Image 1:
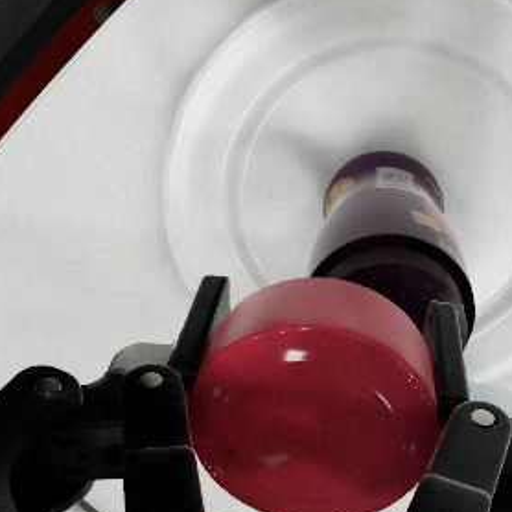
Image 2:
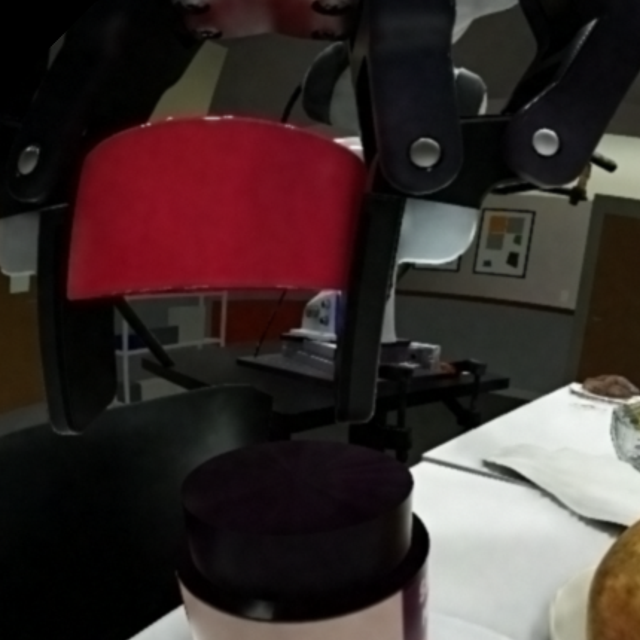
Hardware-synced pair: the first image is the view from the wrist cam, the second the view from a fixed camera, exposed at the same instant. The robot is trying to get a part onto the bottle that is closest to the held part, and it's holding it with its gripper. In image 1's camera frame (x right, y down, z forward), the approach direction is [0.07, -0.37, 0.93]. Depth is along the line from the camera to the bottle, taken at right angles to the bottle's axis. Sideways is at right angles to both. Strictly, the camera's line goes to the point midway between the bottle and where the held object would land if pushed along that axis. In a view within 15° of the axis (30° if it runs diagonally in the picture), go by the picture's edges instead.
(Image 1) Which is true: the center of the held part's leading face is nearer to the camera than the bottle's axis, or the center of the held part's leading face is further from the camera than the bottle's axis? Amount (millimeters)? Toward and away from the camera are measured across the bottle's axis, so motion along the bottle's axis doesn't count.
nearer, 6.2 mm

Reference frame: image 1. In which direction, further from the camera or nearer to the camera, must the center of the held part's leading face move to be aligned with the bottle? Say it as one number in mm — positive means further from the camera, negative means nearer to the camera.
+6.2

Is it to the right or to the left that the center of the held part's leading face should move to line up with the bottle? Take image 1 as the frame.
right

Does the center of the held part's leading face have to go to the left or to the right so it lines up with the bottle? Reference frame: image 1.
right
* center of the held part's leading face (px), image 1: (318, 378)
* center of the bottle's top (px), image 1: (388, 336)
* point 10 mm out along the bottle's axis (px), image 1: (389, 355)
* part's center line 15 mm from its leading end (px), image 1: (313, 418)
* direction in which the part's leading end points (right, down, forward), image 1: [0.07, -0.37, 0.92]
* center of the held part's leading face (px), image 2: (208, 289)
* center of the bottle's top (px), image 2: (296, 476)
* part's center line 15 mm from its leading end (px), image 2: (219, 201)
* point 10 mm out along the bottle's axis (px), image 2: (295, 420)
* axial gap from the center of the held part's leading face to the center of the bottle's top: 31.6 mm
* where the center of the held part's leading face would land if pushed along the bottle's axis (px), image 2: (211, 469)
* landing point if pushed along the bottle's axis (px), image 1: (327, 312)

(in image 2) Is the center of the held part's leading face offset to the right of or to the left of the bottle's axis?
left
